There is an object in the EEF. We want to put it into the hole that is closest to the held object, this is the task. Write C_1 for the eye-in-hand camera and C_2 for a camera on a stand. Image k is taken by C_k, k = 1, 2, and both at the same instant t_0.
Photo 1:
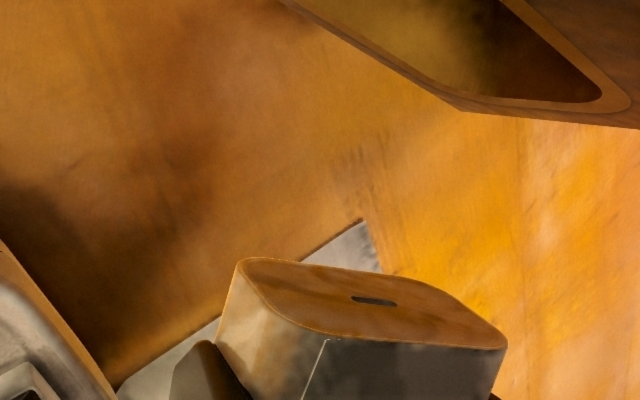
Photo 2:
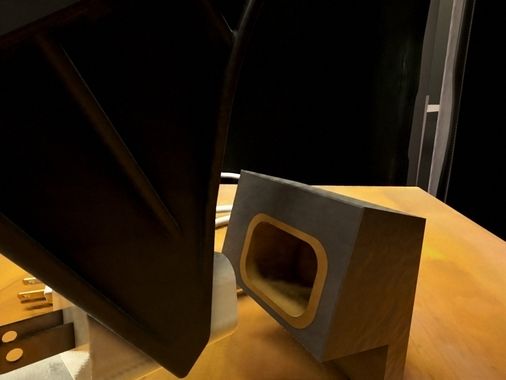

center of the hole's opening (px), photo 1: (454, 45)
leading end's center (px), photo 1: (374, 301)
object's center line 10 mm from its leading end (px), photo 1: (355, 358)
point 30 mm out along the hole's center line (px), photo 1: (393, 243)
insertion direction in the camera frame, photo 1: [0.30, -0.95, 0.04]
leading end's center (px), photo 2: (200, 284)
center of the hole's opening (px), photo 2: (276, 264)
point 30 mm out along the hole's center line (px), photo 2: (218, 264)
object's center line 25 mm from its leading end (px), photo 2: (130, 307)
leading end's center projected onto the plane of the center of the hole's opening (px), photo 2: (282, 281)
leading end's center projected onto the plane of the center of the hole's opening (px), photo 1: (448, 60)
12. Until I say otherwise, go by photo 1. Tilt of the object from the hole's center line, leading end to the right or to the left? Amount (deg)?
1 degree right
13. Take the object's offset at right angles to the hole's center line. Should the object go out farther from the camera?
No
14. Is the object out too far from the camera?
Yes
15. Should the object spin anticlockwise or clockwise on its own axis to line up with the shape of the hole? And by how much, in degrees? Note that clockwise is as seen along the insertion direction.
14 degrees clockwise
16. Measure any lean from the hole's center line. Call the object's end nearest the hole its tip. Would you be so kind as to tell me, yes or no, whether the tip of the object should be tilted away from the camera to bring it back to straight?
Yes
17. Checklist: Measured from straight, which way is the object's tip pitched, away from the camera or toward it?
The tip is pitched 14° toward the camera.
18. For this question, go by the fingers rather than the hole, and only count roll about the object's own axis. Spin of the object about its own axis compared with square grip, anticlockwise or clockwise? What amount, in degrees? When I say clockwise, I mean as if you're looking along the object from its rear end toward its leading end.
0 degrees
